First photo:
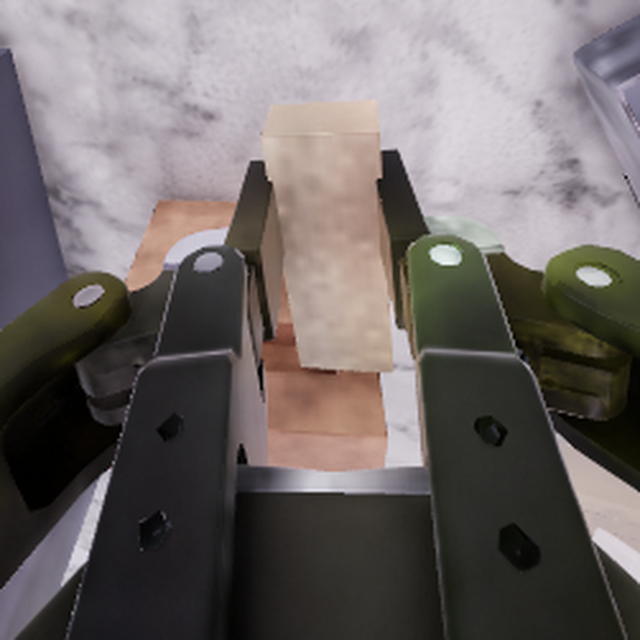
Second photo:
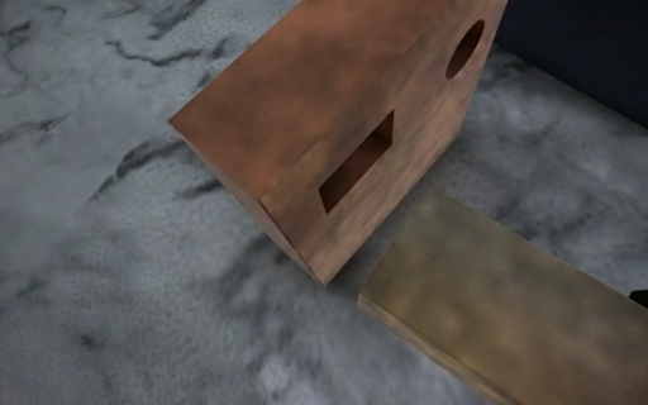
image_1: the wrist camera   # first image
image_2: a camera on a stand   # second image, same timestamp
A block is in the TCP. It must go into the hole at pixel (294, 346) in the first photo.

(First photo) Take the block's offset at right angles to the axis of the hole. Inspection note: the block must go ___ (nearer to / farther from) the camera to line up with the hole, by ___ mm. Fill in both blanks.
Farther from, 14.1 mm

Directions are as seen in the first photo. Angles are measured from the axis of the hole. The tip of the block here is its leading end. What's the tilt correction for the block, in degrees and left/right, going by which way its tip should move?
7° left

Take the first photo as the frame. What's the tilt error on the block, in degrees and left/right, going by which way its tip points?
7° right

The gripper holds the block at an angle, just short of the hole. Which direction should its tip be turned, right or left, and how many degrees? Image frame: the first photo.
Left, 7 degrees

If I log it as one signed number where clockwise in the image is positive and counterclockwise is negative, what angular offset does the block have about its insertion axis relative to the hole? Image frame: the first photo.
5°

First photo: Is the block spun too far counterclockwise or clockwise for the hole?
Clockwise

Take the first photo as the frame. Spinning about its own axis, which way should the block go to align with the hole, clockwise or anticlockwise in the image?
It should go anticlockwise.

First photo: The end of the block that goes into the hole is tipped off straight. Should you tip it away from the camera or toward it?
away

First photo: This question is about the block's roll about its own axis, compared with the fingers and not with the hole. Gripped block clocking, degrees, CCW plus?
-5°

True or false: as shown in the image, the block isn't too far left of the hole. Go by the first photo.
True

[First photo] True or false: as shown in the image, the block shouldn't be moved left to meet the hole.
False

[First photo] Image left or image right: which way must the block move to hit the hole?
Image left
